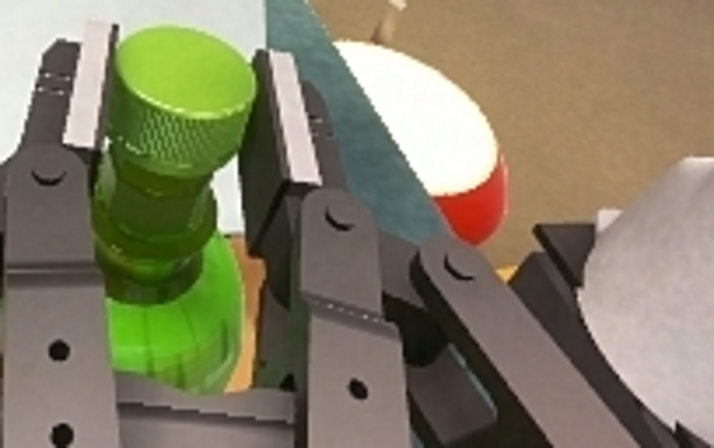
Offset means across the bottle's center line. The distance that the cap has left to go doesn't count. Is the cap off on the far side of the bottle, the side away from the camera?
No
